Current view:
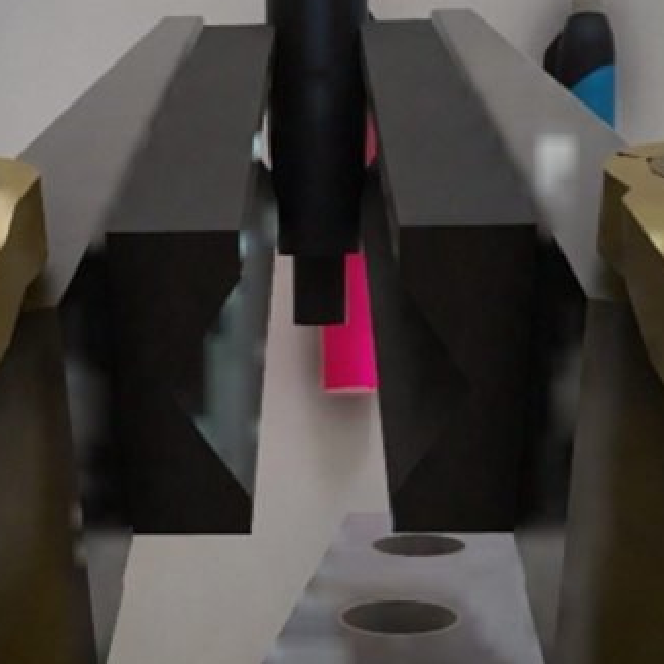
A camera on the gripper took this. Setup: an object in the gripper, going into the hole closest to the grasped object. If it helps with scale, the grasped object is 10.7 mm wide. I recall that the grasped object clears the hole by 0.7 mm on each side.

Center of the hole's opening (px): (399, 616)
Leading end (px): (320, 323)
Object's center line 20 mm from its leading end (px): (318, 136)
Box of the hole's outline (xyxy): [341, 600, 457, 635]
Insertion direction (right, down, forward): [0.03, 0.99, 0.12]
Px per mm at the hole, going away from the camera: 2.9
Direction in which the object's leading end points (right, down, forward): [0.02, 0.99, 0.15]
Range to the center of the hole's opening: 13.1 cm

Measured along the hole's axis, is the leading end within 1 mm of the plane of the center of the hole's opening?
No
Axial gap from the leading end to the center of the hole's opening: 31.1 mm
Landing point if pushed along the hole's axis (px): (326, 599)
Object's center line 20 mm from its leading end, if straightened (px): (315, 137)

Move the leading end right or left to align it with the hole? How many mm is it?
7.8 mm right

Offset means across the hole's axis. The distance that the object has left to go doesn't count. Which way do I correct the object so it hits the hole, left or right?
right

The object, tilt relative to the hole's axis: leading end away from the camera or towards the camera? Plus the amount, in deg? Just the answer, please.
2° away

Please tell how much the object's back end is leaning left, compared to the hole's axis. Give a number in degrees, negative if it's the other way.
-1

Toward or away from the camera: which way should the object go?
Toward the camera
